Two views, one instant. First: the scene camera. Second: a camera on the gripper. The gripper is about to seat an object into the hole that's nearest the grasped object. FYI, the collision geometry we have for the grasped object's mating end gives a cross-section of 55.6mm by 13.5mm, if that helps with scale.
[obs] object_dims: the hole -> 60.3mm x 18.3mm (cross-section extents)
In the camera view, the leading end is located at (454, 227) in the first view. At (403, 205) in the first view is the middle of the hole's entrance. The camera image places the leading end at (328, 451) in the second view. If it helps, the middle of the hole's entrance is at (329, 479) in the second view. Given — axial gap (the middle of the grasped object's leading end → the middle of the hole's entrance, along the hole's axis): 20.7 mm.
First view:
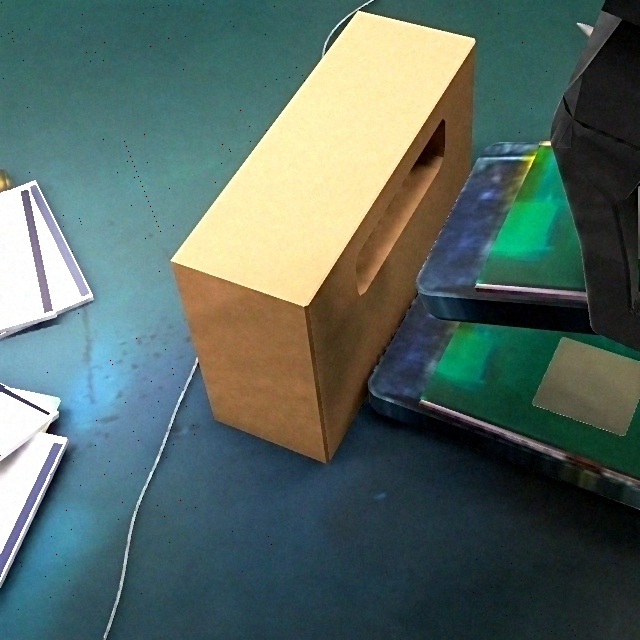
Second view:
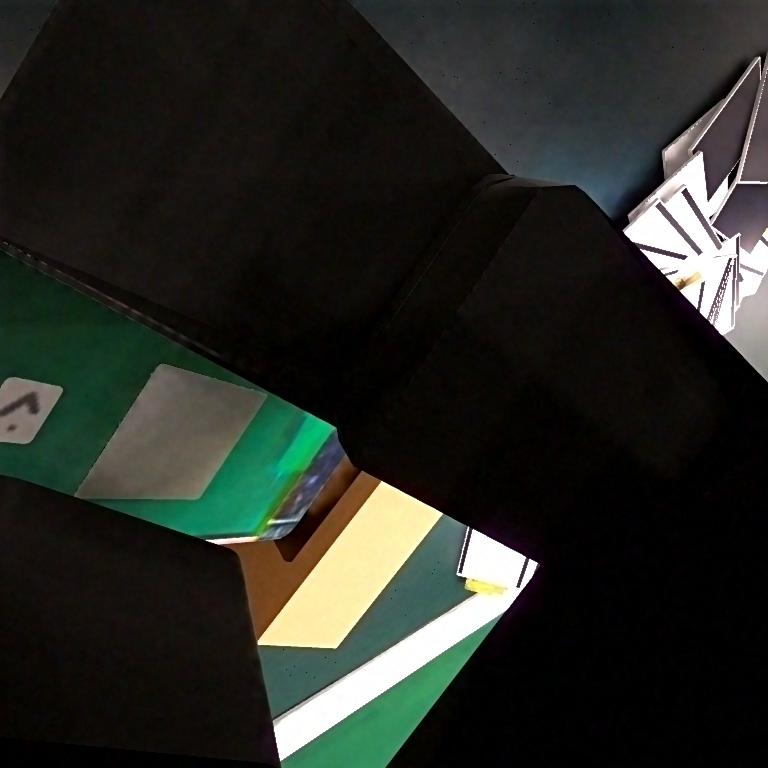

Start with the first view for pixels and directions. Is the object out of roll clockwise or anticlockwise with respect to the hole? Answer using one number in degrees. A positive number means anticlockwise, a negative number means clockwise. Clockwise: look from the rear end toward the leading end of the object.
2

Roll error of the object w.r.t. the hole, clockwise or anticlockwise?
anticlockwise

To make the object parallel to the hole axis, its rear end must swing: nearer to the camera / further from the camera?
further

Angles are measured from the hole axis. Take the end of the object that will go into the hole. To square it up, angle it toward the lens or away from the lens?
Toward the lens

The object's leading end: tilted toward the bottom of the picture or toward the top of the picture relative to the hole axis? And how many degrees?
down, 13°

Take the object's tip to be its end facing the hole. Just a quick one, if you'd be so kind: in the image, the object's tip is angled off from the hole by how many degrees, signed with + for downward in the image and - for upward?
+13°

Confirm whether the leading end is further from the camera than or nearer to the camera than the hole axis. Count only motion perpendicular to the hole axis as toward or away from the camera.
nearer

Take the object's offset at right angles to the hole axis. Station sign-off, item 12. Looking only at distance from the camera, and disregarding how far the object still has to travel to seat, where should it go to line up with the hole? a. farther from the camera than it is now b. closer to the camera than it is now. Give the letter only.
a
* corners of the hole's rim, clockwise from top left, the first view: (445, 113), (444, 160), (358, 303), (355, 258)
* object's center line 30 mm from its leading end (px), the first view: (565, 232)
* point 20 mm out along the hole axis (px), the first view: (470, 225)
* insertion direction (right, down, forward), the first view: [-0.89, -0.31, 0.33]
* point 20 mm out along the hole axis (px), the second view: (286, 462)
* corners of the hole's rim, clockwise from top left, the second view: (369, 396), (398, 423), (287, 567), (267, 530)
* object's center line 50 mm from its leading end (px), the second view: (202, 427)
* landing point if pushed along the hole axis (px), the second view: (372, 470)
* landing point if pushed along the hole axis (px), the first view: (381, 205)

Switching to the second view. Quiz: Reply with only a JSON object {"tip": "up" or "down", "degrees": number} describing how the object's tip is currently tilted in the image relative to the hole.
{"tip": "up", "degrees": 8}

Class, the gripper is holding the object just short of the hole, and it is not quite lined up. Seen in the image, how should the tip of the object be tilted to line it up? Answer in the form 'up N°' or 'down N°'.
down 8°
